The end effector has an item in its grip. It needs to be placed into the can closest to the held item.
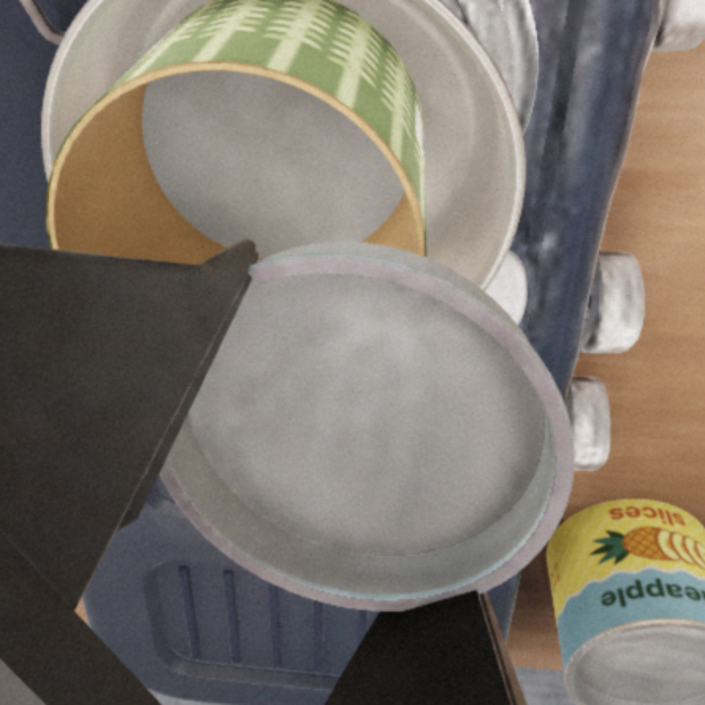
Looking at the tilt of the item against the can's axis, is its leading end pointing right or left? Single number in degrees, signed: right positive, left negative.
8
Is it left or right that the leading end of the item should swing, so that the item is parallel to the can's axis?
left
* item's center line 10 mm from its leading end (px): (347, 450)
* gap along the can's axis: 1.50 cm
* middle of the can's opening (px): (234, 252)
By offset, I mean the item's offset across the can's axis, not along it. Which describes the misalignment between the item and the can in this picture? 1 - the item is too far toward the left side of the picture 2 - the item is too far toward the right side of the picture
2
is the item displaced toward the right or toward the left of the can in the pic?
toward the right
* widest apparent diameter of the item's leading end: 374 px
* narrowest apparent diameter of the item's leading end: 300 px
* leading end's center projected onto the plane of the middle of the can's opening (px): (365, 353)
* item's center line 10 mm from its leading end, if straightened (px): (354, 456)
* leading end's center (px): (359, 410)
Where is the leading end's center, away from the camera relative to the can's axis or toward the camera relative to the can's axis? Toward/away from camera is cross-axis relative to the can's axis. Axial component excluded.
away
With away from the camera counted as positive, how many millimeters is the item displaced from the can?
14.0 mm
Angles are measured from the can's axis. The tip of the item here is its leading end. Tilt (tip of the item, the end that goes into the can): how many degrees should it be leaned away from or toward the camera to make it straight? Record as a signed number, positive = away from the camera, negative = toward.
-4°
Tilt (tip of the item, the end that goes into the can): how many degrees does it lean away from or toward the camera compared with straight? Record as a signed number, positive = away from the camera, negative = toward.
4°
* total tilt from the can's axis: 8°
